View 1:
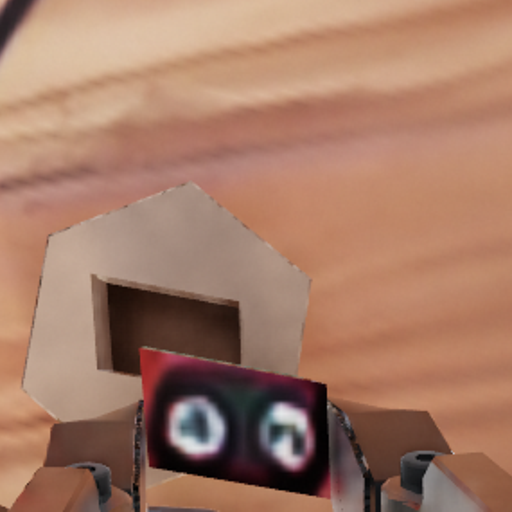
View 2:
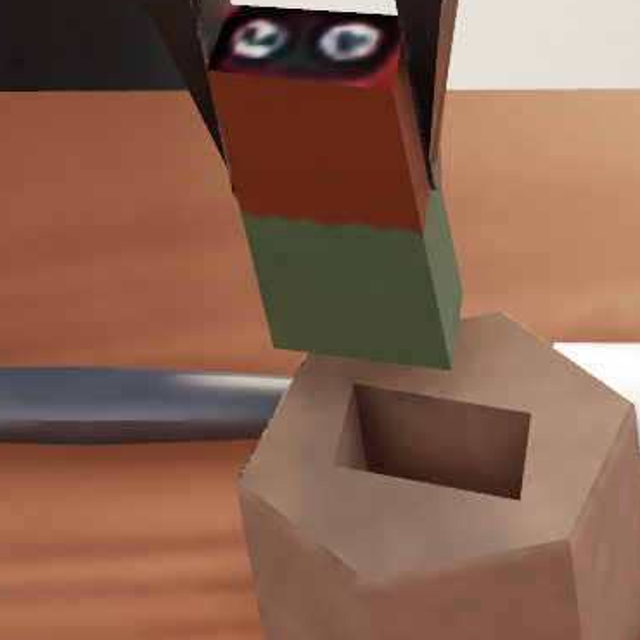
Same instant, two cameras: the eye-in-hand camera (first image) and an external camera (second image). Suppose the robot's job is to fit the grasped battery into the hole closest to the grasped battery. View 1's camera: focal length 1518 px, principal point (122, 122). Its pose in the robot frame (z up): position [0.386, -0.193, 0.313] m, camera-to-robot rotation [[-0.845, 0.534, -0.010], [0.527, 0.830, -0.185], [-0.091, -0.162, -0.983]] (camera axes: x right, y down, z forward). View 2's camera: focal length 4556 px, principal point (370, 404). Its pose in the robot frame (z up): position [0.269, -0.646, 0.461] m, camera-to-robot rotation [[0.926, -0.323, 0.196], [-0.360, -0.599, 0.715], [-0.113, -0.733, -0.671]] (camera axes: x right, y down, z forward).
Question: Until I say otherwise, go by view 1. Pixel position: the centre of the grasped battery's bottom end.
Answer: (222, 407)
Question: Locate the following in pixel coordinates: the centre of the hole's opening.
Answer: (165, 333)
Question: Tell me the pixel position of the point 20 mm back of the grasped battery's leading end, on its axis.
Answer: (226, 414)
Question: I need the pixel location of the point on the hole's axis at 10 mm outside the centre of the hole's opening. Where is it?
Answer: (161, 332)
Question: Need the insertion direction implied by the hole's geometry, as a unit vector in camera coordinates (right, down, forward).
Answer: [0.09, 0.16, 0.98]
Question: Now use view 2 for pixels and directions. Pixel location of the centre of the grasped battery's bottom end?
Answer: (371, 322)
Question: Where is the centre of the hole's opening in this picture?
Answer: (435, 441)
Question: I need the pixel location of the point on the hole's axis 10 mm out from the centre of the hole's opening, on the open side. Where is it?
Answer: (427, 387)
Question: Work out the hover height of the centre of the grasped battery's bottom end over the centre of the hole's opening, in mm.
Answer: 9.8
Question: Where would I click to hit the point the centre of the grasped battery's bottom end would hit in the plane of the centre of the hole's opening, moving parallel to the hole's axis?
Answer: (379, 375)
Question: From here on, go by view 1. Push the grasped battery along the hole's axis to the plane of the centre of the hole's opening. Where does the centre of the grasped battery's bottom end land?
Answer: (223, 406)
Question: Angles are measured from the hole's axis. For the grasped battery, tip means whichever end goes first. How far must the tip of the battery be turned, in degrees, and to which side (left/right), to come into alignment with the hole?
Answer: 4 degrees, right
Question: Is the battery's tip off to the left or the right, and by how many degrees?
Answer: The left, 4°
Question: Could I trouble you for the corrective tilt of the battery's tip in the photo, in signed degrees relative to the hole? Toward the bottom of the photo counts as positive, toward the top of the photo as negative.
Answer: +2°
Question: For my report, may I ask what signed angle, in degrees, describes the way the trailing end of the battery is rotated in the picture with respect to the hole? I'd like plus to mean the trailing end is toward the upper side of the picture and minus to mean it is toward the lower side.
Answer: -2°
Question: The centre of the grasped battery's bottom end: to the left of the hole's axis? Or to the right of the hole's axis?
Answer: right
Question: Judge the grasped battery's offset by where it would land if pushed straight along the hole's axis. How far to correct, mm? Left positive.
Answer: 10.2 mm
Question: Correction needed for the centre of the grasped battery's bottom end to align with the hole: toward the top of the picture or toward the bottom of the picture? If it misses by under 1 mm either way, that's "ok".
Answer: up
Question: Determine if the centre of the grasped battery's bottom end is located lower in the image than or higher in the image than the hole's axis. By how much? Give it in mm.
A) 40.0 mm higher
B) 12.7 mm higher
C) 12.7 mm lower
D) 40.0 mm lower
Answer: C
